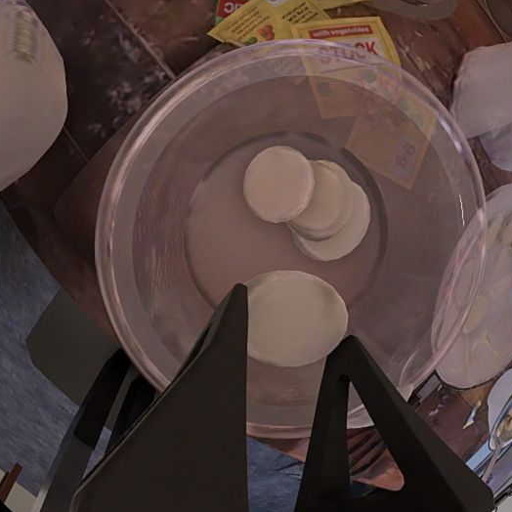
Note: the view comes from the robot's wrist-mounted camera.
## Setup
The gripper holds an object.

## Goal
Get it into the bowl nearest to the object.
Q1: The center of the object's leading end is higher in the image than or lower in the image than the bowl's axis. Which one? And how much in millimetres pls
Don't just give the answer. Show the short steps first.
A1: Leading end at [288, 318], bowl at [335, 266]
Gap along the axis ≈ 2.4 mm
Pushed straight in, it lands at [286, 316]
Its miss has a component of 45.0 px down in the image
Scale that way ≈ 2.47 px/mm
Offset = 45.0 / 2.47 = 18.2 mm
=> Lower, 18.2 mm
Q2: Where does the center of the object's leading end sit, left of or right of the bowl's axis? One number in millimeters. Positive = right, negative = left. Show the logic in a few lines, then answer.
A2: Leading end at [288, 318], bowl at [335, 266]
Gap along the axis ≈ 2.4 mm
Pushed straight in, it lands at [286, 316]
Its miss has a component of 48.9 px left
Scale that way ≈ 2.56 px/mm
Offset = 48.9 / 2.56 = 19.1 mm
=> -19.1
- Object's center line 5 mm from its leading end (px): [290, 325]
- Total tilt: 2 deg
